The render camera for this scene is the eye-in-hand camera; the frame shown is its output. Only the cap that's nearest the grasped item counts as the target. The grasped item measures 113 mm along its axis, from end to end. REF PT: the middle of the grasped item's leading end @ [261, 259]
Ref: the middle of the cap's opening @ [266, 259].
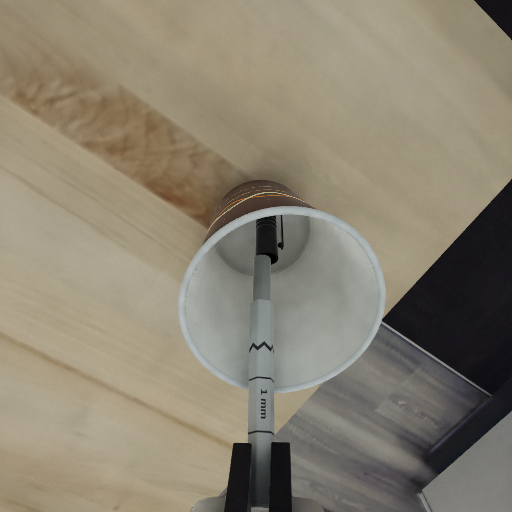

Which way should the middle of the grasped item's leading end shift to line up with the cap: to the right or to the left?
Right
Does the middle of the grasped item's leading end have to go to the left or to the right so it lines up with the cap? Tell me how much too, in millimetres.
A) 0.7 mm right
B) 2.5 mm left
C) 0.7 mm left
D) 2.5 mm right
D
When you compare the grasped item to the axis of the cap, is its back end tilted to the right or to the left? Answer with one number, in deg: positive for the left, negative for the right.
1
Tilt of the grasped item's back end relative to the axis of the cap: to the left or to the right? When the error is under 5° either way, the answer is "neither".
neither
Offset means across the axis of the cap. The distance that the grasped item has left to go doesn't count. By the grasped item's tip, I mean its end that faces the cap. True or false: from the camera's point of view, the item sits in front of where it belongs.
True
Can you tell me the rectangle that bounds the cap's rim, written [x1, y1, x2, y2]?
[257, 253, 276, 264]
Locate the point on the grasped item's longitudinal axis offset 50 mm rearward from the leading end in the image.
[261, 349]
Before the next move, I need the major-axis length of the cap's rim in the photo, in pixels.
19 px
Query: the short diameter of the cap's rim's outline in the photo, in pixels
11 px
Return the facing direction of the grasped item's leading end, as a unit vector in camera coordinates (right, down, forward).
[0.01, -0.82, 0.58]
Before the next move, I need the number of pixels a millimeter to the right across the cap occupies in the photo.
1.9
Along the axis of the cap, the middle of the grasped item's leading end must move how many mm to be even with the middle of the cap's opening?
2.4 mm
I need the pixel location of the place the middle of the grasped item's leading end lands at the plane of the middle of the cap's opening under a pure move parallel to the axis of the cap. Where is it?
[261, 255]
